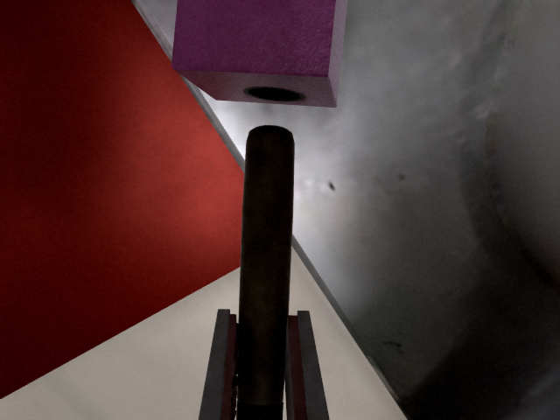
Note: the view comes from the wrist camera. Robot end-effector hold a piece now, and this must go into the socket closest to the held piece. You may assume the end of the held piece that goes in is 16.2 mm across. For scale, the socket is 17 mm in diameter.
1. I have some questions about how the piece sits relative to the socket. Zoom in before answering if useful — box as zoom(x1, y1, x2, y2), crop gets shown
zoom(110, 0, 440, 330)
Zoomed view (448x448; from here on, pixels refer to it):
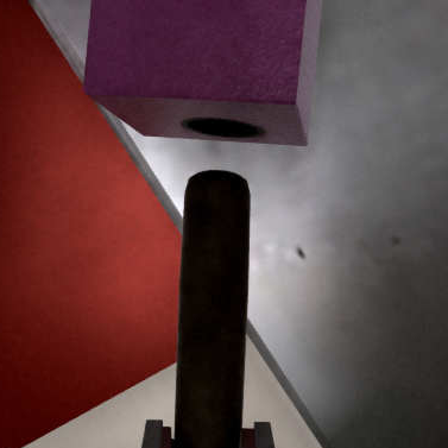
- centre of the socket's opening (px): (223, 128)
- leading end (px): (218, 178)
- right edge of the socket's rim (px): (259, 132)
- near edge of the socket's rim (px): (223, 120)
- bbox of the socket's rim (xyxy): [187, 119, 259, 136]
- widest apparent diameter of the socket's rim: 72 px
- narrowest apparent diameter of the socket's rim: 16 px
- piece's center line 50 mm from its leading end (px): (209, 386)
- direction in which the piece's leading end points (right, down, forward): [0.03, -0.98, 0.17]
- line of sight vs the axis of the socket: 77.6 deg
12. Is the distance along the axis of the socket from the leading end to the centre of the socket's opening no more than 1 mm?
no
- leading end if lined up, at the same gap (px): (218, 176)
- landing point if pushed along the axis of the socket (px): (222, 131)
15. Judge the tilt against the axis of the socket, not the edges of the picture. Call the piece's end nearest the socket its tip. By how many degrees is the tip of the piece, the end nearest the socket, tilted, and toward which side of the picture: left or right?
3.2° to the left
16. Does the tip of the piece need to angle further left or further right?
Further right
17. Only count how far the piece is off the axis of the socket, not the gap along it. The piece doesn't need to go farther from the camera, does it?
No, it doesn't.
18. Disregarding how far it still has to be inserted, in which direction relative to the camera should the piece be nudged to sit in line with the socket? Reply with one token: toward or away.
toward
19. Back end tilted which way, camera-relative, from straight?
Toward the camera.
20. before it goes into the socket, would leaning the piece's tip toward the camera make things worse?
no
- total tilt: 11.5 deg
